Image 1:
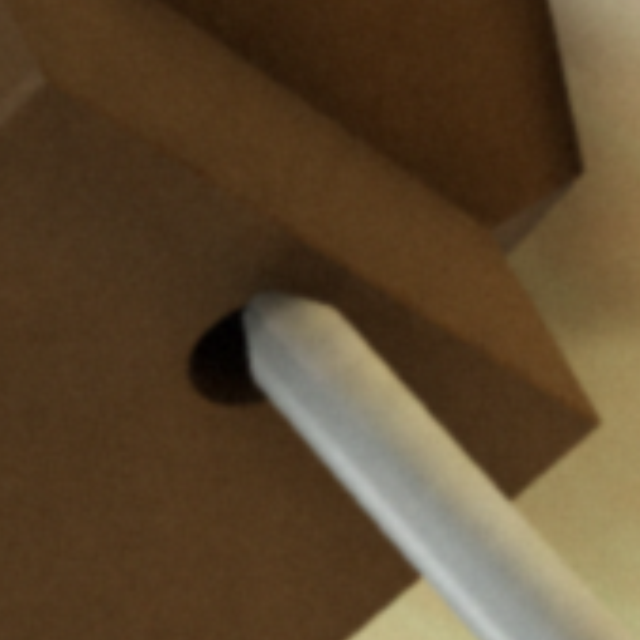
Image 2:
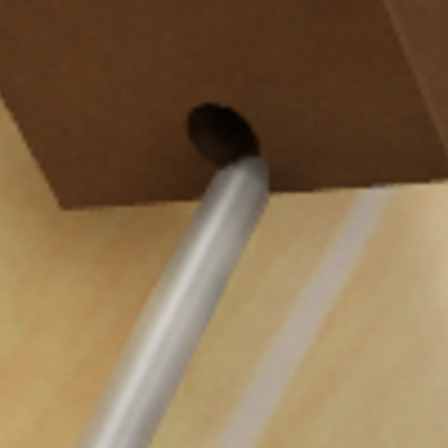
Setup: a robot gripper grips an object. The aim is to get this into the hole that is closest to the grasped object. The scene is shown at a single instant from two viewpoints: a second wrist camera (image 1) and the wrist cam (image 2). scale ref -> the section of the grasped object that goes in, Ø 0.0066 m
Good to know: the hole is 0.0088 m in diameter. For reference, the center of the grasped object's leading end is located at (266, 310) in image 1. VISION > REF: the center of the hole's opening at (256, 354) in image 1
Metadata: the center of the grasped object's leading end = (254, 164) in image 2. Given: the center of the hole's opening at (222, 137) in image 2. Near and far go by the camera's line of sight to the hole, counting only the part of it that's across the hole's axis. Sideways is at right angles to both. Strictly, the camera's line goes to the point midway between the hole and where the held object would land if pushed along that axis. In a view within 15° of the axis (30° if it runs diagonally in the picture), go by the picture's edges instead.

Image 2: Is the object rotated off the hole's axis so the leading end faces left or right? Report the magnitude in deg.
left, 7°

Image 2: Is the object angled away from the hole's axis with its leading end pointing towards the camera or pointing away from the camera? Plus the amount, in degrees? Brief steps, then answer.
If it were straight, the object would be seen about 46° from end-on
It's seen about 54° from end-on
Its rear end leans 54 - 46 = 8° away from the camera, so its leading end points towards the camera
Final answer: towards, 8°

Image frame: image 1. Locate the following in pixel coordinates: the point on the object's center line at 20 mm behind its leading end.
(439, 516)

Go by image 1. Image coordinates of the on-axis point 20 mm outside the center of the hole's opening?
(379, 593)

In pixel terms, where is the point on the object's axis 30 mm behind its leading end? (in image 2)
(136, 385)

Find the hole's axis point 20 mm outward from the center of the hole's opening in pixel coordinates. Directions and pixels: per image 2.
(134, 252)

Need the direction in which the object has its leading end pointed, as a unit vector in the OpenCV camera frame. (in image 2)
[0.42, -0.72, 0.55]

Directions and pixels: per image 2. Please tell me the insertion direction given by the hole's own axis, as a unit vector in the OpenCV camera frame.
[0.47, -0.59, 0.65]

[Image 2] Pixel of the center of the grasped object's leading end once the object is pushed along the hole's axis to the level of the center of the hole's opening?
(257, 159)

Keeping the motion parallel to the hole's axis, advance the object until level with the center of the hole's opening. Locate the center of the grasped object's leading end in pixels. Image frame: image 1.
(260, 300)

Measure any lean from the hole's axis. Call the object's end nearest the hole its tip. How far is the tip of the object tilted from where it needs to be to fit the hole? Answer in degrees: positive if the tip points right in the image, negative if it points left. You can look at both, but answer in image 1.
-9°
